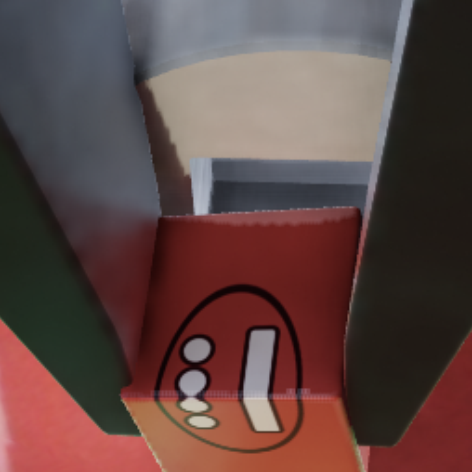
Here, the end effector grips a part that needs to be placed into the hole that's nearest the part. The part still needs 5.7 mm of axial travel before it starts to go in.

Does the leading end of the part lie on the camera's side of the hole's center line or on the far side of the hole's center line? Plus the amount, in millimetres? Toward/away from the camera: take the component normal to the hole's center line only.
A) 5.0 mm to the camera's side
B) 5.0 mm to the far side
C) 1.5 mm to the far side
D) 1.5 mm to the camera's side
D
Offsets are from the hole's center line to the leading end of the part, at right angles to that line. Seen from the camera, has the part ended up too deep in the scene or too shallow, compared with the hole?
Too shallow
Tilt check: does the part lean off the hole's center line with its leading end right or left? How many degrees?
0 degrees
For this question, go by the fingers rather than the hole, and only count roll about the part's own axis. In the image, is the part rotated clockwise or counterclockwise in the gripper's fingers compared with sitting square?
counterclockwise
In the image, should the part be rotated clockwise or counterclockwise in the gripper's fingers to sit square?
clockwise
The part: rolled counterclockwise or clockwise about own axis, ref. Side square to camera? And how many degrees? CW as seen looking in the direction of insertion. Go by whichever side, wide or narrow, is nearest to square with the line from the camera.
Counterclockwise, 14 degrees
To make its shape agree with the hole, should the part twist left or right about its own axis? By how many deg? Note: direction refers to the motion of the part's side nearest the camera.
Right, 9 degrees
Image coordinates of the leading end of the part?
(269, 264)
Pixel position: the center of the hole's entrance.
(298, 221)
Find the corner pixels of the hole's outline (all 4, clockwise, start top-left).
(188, 157), (412, 162), (397, 279), (200, 271)
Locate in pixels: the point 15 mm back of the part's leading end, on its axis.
(249, 419)
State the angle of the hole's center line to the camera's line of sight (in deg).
56 degrees
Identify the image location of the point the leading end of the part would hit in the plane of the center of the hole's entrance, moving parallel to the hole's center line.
(276, 209)
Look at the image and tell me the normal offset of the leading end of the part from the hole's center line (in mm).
2.6 mm
